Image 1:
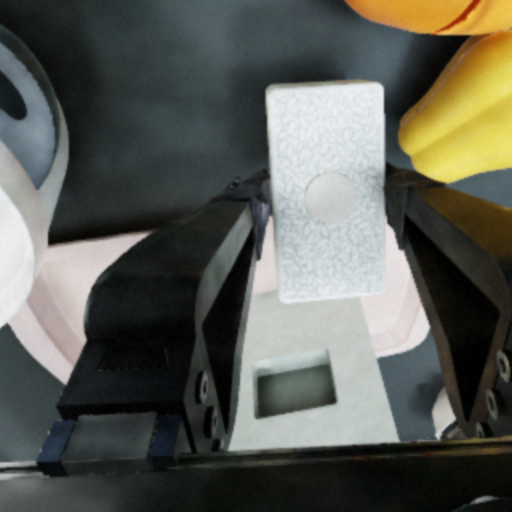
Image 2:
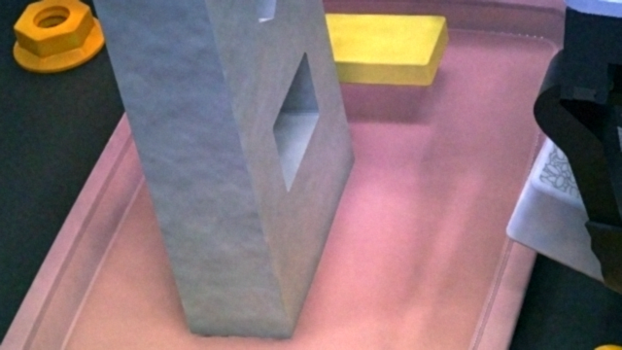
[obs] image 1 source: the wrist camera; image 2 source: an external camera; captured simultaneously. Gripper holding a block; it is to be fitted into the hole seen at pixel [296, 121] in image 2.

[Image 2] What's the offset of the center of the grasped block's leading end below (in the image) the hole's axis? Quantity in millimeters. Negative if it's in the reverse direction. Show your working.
Leading end at [532, 168], hole at [296, 121]
Gap along the axis ≈ 72.5 mm
Pushed straight in, it lands at [279, 162]
Its miss has a component of 41.1 px down in the image
Scale that way ≈ 3.49 px/mm
Offset = 41.1 / 3.49 = 11.8 mm
Answer: 11.8
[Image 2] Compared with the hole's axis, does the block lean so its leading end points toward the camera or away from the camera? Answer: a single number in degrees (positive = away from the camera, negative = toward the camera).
-14
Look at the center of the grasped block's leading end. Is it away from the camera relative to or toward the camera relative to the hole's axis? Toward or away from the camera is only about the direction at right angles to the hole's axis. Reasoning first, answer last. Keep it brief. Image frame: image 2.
Image 2: leading end at [532, 168], hole at [296, 121]
Image 1: leading end at [328, 282], hole at [293, 381]
Let g be the gap along the axis, d the offset away from image 2's camera, and s the offset downward in image 2
s ≈ 11.8 mm
In image 2 it looks 64.4 mm out along the axis: 0.95 g + 0.31 d = 64.4
In image 1 it looks 18.7 mm across the axis (right is positive): -0.72 d + 0.69 s = 18.7
Solving: g = 72.6 mm, d = -14.7 mm
Answer: toward
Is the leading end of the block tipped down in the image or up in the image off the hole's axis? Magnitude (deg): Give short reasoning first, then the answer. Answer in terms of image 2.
Leading end at [532, 168]
10 mm back along its center line: [566, 183]
If it were straight, that would be at [569, 169]
The difference has a component of 14.5 px down in the image
At about 3.69 px/mm, that's 14.5 / 3.69 = 3.9 mm
Its tail end leans asin(3.9 / 10) = 23° that way, so its leading end points up in the image
Answer: up, 23°
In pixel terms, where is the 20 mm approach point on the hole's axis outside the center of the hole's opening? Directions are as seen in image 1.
[289, 361]
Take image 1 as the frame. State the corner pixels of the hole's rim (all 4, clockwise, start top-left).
[252, 361], [328, 347], [338, 403], [254, 419]
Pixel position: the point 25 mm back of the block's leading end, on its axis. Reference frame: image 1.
[325, 216]
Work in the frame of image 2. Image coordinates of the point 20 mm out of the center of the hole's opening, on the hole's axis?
[363, 122]
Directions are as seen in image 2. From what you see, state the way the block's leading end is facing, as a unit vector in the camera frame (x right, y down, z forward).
[-0.91, -0.41, 0.06]
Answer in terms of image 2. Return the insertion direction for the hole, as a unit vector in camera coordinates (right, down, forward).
[-0.95, -0.03, 0.30]
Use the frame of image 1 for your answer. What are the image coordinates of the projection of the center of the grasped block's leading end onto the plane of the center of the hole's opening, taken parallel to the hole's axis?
[333, 374]
